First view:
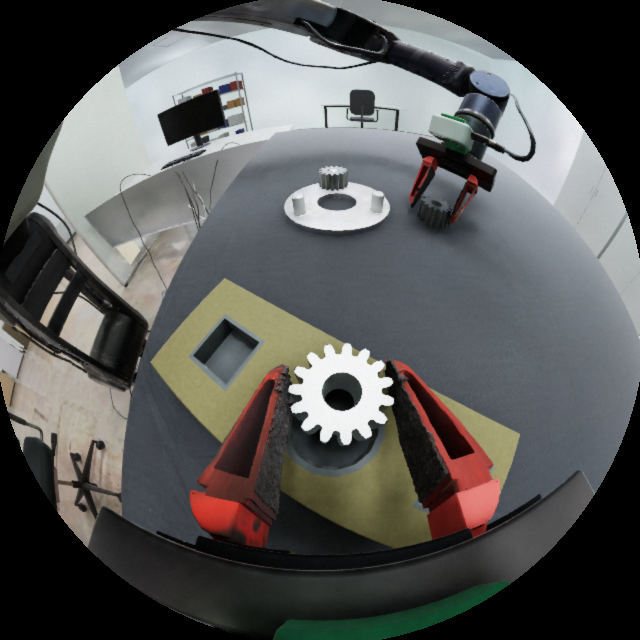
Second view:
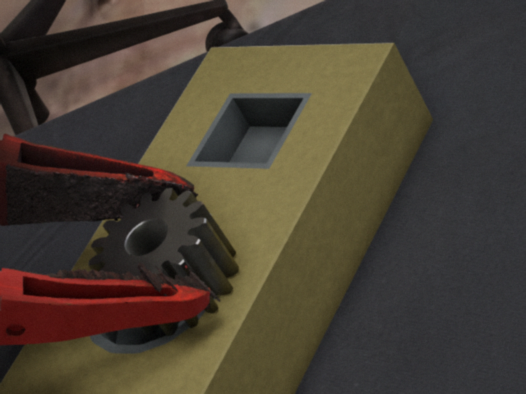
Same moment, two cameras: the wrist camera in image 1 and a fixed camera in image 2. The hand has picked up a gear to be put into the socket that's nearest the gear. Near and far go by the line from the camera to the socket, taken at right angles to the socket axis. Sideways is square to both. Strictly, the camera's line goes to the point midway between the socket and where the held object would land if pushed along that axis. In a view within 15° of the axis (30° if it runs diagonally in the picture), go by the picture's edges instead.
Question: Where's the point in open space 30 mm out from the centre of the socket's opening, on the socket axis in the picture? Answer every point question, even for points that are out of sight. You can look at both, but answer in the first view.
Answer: (332, 417)
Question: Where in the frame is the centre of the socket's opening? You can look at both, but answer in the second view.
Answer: (153, 291)
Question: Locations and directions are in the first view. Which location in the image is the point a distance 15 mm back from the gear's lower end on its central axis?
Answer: (340, 396)
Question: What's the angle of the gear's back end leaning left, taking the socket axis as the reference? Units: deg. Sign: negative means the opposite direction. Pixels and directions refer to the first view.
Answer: -1
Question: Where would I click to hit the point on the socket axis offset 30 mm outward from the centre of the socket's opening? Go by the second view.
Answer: (110, 232)
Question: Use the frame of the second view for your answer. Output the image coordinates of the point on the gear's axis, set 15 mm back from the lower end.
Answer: (160, 257)
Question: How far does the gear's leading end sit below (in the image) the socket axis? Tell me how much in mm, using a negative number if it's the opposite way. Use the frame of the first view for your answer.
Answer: -10
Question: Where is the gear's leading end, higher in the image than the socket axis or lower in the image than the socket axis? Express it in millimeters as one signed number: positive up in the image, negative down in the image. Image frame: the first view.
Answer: 10
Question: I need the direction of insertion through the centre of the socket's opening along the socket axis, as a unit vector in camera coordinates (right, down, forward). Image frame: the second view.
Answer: [0.42, 0.67, 0.61]
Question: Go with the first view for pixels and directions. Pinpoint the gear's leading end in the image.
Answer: (339, 403)
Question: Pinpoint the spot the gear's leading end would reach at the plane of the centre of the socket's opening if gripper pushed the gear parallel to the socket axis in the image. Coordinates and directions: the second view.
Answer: (182, 287)
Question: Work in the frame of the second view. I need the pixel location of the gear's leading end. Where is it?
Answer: (181, 285)
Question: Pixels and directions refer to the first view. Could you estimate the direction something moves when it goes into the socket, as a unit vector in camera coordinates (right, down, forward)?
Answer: [0.06, 0.53, 0.85]
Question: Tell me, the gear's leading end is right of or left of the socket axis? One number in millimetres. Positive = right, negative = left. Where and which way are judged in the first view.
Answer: 3
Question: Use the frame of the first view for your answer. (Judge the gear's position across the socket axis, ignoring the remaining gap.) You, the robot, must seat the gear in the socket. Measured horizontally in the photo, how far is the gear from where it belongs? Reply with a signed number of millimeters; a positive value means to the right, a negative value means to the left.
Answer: +3 mm
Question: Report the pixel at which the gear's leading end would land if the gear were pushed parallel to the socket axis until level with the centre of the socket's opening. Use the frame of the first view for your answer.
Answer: (338, 403)
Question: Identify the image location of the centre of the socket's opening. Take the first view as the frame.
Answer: (332, 424)
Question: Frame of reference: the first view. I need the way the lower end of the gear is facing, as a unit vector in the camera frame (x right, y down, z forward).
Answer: [0.03, 0.53, 0.85]
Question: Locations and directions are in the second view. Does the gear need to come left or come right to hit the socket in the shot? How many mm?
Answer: Left, 8 mm
